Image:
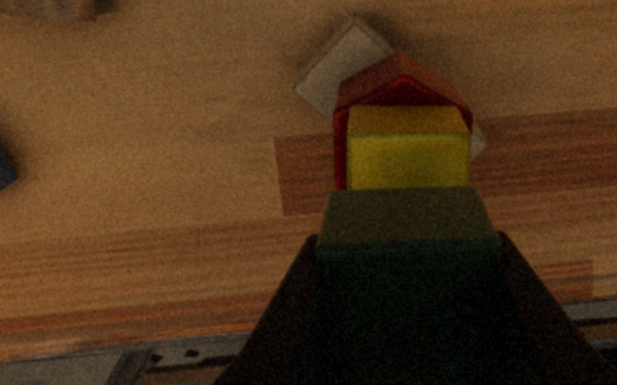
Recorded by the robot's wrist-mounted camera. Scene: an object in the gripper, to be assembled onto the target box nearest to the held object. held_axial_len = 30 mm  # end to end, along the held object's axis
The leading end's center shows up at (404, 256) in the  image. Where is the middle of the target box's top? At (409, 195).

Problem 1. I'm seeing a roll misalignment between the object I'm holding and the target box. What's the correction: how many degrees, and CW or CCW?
2° CW
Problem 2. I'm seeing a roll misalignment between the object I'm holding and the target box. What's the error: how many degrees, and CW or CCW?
2° CCW
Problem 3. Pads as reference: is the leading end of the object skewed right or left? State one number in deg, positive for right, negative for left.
0
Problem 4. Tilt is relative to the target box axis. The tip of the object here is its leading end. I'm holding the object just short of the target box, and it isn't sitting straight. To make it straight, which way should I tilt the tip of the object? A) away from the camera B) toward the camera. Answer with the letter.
B
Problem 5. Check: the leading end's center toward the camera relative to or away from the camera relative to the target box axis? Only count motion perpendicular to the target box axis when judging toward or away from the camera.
Away
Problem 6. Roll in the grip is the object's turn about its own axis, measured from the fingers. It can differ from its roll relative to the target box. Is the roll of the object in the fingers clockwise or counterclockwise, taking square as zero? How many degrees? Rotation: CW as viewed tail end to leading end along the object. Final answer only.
Counterclockwise, 1°
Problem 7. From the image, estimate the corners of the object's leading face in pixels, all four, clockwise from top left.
(327, 188), (478, 183), (478, 320), (333, 326)
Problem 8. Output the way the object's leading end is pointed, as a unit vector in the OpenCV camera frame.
[-0.07, -0.19, 0.98]
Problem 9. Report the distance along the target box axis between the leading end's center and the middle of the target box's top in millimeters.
27.8 mm
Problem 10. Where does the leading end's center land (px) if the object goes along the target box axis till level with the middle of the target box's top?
(399, 204)
